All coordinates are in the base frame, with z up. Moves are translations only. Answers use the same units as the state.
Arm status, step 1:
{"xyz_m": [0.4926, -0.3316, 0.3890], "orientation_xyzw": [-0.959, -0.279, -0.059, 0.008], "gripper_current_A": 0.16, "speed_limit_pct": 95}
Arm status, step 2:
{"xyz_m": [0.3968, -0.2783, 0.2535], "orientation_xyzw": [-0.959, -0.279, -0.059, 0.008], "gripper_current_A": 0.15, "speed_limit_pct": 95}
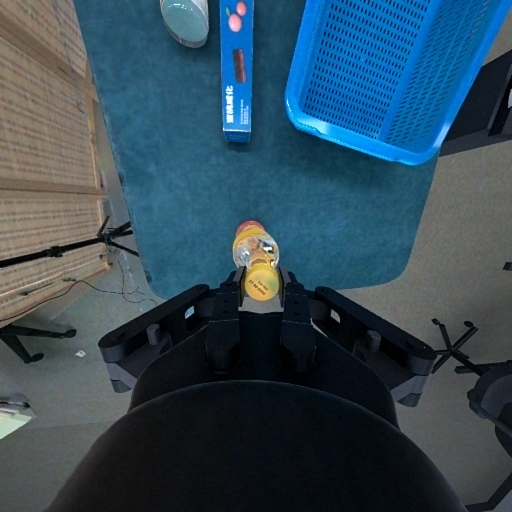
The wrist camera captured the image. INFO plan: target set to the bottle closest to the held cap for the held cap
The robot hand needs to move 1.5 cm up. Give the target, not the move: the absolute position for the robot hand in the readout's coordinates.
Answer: [0.3968, -0.2783, 0.2685]
